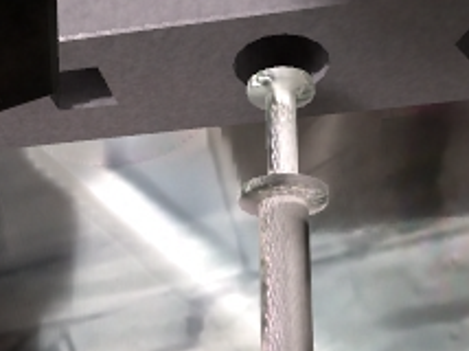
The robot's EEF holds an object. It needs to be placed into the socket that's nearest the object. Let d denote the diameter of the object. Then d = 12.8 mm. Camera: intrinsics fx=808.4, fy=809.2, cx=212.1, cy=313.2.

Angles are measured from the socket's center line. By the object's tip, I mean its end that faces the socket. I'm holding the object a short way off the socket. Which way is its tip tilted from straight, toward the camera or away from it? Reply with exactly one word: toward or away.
toward

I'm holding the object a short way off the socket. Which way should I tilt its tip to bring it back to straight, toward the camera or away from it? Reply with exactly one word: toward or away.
away

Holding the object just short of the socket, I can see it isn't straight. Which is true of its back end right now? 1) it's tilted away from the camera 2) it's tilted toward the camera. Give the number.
1

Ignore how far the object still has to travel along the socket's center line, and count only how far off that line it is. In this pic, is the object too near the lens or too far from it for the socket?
Too far

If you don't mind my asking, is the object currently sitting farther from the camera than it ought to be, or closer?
farther
